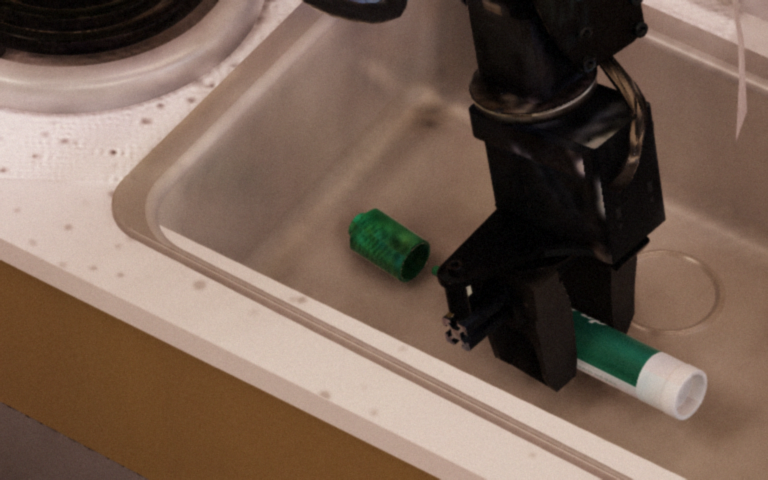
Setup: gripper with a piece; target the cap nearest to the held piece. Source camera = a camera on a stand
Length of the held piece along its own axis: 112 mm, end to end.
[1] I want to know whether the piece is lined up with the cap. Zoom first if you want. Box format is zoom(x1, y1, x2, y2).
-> zoom(350, 210, 450, 310)
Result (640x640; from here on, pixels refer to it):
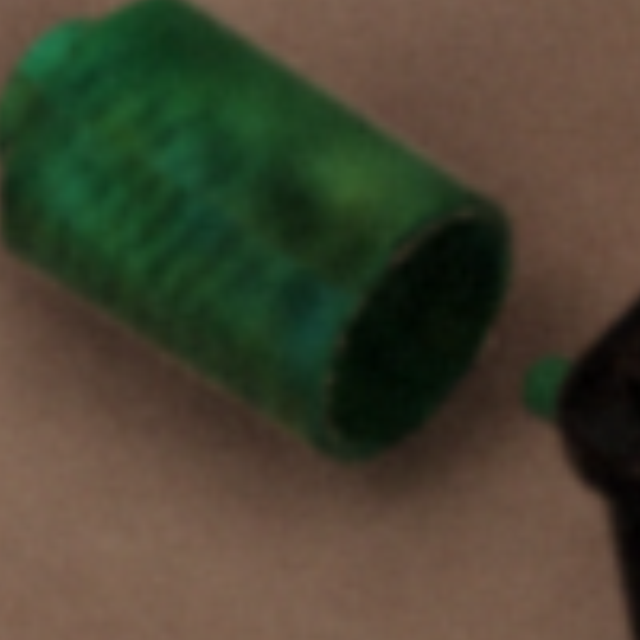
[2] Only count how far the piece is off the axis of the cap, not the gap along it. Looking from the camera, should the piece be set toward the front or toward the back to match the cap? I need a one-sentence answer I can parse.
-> It should be set toward the front.
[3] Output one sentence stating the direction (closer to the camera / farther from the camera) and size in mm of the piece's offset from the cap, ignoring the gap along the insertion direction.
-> The piece is 1.3 mm farther from the camera.
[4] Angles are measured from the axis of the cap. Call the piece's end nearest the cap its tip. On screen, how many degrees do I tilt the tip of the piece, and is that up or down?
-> 6°, up
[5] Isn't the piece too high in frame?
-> Yes
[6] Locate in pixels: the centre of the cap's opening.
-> (416, 332)
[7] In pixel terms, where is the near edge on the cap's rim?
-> (367, 301)
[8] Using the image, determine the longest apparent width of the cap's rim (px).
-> 258 px
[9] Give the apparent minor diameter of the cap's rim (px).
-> 114 px
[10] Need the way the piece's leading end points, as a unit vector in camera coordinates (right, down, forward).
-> [-0.73, -0.36, 0.58]
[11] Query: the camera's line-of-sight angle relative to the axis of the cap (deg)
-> 64°
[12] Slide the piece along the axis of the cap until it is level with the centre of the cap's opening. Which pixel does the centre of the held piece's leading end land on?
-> (439, 316)
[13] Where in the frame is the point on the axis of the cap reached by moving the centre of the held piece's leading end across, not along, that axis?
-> (514, 396)
